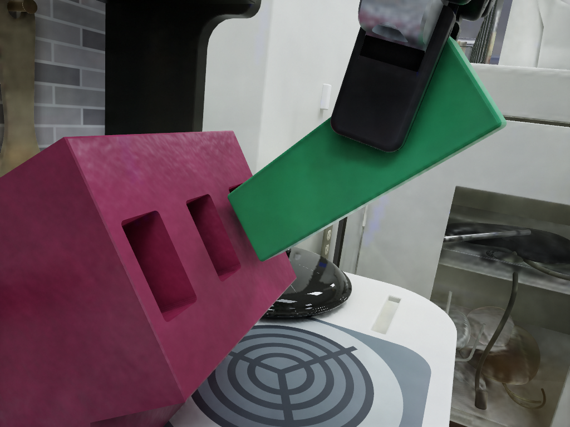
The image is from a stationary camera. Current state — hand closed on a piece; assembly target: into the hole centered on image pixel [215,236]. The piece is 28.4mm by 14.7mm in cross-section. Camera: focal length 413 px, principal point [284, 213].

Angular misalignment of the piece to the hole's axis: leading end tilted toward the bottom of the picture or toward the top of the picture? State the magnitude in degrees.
down, 9°

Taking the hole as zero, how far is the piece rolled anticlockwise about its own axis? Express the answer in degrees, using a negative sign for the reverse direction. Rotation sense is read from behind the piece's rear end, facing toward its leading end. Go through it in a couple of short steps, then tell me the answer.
Across its leading end, its midline runs from [237, 193] to [270, 258]
Matched to the hole, that would run from [234, 194] to [273, 257]
So it's rolled about 7° clockwise
So: -7

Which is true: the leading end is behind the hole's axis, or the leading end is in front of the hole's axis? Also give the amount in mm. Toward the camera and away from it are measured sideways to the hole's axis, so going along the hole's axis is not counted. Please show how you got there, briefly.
Leading end at [253, 225], hole at [215, 236]
Gap along the axis ≈ 6.3 mm
Pushed straight in, it lands at [240, 230]
Its miss has a component of 25.5 px away from the viewer
Scale that way ≈ 1.41 px/mm
Offset = 25.5 / 1.41 = 18.1 mm
So: behind, 18.1 mm

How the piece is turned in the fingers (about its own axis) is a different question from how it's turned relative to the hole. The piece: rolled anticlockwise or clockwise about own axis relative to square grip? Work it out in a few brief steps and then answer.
Across its leading end, its midline runs from [237, 193] to [270, 258]
Square in the fingers, that would run from [235, 193] to [272, 257]
So it's rolled about 6° clockwise
So: clockwise

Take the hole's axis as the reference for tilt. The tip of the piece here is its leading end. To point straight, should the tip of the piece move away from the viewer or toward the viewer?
toward

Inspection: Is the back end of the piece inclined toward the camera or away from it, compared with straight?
The back end is inclined 11° toward the camera.

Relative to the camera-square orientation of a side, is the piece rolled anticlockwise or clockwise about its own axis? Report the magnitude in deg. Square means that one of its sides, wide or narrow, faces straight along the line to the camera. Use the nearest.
clockwise, 10°

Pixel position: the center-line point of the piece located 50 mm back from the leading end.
[357, 157]

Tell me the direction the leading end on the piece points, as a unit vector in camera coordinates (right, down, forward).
[-0.70, 0.45, 0.56]

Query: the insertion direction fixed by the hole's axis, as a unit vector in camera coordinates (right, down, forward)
[-0.86, 0.34, 0.39]

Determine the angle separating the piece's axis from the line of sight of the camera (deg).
52°

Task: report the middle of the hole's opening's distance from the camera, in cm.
14.7 cm

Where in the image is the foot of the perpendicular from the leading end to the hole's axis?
[229, 230]
